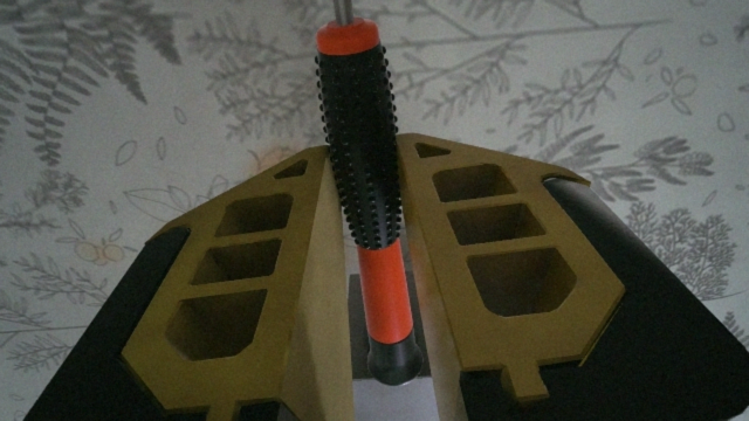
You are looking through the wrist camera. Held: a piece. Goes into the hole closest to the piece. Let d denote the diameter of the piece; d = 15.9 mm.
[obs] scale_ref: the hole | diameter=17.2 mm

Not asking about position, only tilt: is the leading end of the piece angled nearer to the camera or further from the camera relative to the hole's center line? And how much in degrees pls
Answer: nearer, 6 degrees
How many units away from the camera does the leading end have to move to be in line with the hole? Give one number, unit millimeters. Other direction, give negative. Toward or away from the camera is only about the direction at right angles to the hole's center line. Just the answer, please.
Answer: 10
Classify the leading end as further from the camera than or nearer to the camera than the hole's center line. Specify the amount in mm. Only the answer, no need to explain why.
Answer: nearer, 10 mm
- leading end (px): (395, 363)
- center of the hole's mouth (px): (390, 336)
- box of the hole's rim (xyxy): [362, 312, 419, 362]
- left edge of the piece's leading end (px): (368, 368)
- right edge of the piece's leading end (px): (422, 359)
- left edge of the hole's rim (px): (362, 340)
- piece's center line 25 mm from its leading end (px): (386, 304)
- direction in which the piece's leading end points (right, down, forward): [0.11, 0.79, 0.60]
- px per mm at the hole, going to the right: 3.3
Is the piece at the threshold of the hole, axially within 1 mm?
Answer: yes
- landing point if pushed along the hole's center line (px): (395, 364)
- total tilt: 6 degrees
